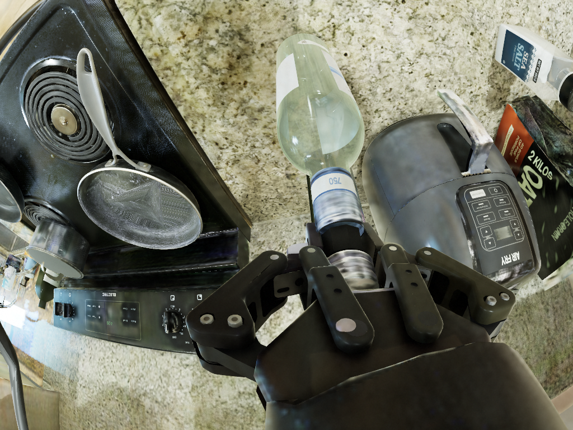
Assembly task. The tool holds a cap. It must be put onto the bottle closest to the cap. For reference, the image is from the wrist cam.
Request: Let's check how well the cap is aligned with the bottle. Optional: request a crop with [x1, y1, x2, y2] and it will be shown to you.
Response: [310, 230, 410, 330]
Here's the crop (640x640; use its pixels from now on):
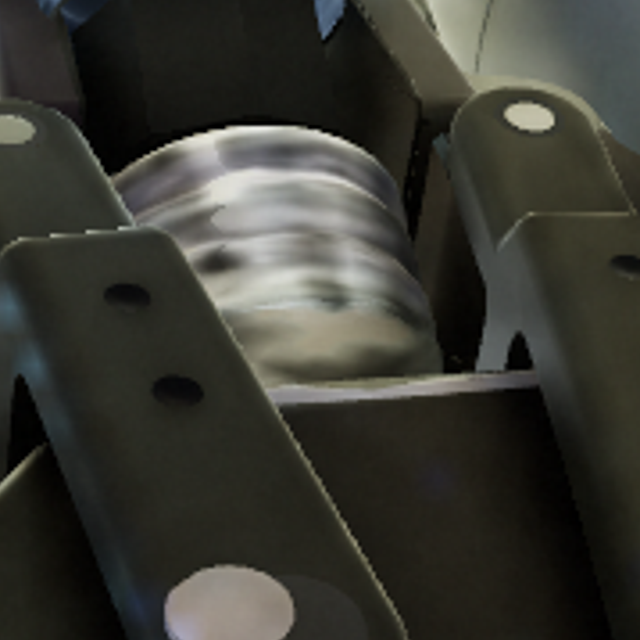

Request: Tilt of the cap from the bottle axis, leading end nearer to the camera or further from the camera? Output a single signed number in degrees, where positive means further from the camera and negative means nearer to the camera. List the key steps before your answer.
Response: If it were straight, the cap would be seen about 68° from end-on
It's seen about 52° from end-on
Its back end leans 68 - 52 = 16° nearer to the camera, so its leading end points further from the camera
Answer: 16

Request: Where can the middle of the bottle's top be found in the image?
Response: [220, 176]

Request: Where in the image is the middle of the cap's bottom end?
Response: [235, 237]

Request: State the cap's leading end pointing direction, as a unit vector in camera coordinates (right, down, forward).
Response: [0.02, -0.64, 0.77]

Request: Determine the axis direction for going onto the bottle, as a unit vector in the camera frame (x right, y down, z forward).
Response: [-0.03, -0.82, 0.57]

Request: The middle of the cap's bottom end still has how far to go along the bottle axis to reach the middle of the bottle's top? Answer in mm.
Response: 6.6 mm

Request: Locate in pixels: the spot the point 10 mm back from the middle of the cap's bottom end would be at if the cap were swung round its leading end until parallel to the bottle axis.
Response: [251, 345]

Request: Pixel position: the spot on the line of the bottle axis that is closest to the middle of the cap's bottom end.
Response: [230, 245]

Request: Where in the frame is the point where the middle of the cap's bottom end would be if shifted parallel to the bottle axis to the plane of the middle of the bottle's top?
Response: [225, 168]
